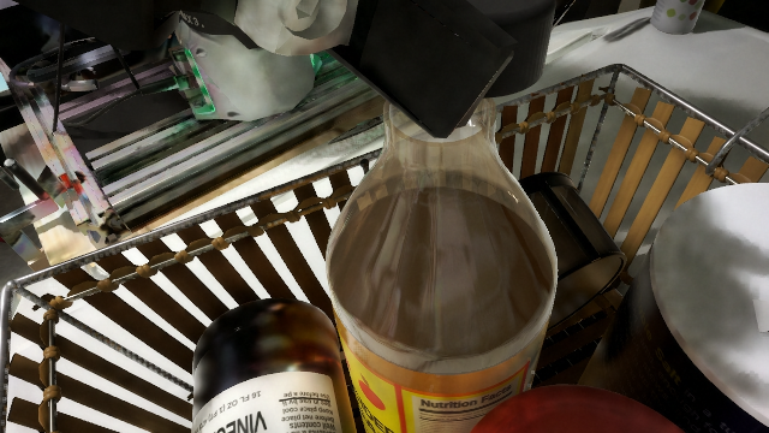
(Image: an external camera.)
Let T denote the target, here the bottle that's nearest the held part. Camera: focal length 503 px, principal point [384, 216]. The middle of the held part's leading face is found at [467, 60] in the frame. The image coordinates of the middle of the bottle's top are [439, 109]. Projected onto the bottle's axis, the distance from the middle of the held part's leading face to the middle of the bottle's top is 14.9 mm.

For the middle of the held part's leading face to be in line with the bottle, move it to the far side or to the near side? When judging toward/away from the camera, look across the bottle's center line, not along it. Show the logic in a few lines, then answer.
Leading end at [467, 60], bottle at [439, 109]
Gap along the axis ≈ 14.9 mm
Pushed straight on, it lands at [463, 121]
Its miss has a component of 12.0 px to the near side
Scale that way ≈ 2.73 px/mm
Offset = 12.0 / 2.73 = 4.4 mm
Answer: far side
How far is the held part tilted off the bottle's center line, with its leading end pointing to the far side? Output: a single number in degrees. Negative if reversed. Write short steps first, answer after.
If it were straight, the held part would be seen about 59° from end-on
It's seen about 64° from end-on
Its back end leans 64 - 59 = 5° to the far side, so its leading end points to the near side
Answer: -5
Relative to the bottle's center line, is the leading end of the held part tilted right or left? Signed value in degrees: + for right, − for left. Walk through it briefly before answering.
Leading end at [467, 60]
10 mm back along its center line: [473, 9]
If it were straight, that would be at [470, 11]
The difference has a component of 3.0 px right
At about 5.53 px/mm, that's 3.0 / 5.53 = 0.5 mm
Its back end leans asin(0.5 / 10) = 3° that way, so its leading end points left
Answer: -3
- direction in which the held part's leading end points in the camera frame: [0.00, 0.73, 0.68]
